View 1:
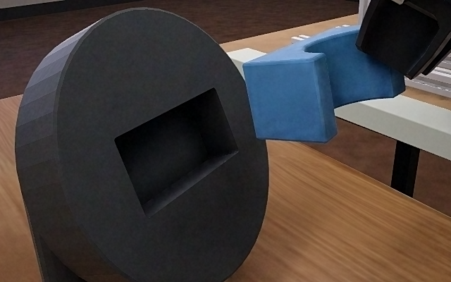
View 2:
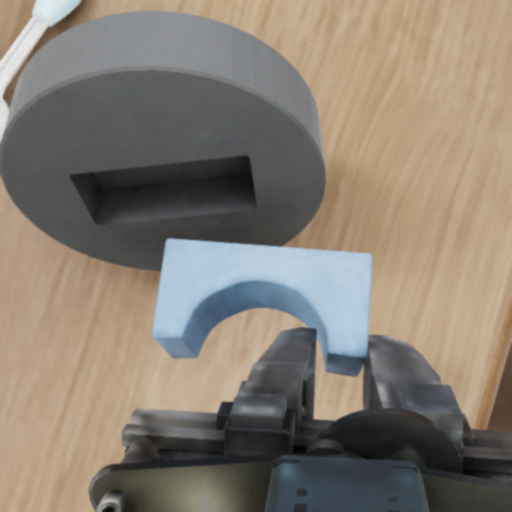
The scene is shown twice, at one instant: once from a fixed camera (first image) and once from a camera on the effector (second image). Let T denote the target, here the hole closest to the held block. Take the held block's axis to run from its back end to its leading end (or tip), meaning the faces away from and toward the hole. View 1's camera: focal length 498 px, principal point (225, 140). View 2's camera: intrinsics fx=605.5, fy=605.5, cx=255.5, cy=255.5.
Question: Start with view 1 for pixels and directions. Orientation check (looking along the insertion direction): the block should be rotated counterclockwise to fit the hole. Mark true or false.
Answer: True
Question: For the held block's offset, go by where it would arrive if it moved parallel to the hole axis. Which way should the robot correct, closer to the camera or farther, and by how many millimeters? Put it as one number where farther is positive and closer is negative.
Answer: -35.5 mm
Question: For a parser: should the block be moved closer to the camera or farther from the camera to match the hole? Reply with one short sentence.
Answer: It should be moved closer to the camera.
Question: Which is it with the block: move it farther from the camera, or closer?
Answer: Move it closer to the camera, 35.5 mm.
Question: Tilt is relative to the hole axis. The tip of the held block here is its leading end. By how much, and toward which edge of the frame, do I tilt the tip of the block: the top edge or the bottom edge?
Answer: 11° toward the bottom edge
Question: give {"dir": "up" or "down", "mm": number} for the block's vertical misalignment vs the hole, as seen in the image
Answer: {"dir": "up", "mm": 13.0}
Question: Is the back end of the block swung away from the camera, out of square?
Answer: No
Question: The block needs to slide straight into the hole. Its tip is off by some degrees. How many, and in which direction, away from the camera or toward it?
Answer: 9 degrees, away from the camera.
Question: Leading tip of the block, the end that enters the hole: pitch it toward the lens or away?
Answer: Toward the lens
